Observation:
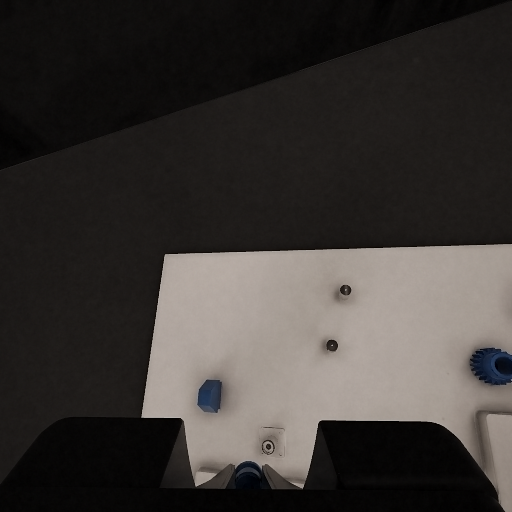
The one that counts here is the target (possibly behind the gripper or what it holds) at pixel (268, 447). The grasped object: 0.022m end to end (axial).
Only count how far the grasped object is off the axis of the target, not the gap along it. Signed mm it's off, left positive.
-1.7 mm
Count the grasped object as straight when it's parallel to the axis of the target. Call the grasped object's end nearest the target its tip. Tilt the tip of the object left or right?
Right
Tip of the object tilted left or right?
Left
